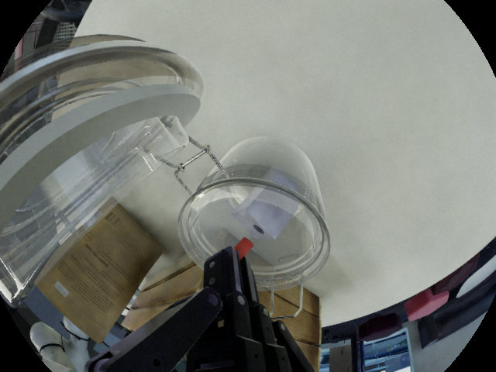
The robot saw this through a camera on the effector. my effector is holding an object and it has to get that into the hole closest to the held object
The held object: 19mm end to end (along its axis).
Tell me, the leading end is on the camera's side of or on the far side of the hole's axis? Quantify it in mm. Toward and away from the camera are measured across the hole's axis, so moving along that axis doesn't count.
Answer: Can't tell exactly from this view: somewhere between 4.0 mm to the camera's side and 6.0 mm to the far side. A closer look or another angle would help.

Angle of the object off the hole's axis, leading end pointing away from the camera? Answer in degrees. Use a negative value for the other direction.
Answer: 0
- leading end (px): [248, 241]
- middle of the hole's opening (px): [258, 229]
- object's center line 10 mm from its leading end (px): [239, 251]
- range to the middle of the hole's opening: 13.3 cm
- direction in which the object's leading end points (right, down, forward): [0.64, -0.65, 0.42]
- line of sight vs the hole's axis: 73°
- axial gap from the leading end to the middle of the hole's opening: 10.5 mm
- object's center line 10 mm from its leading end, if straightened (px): [239, 251]
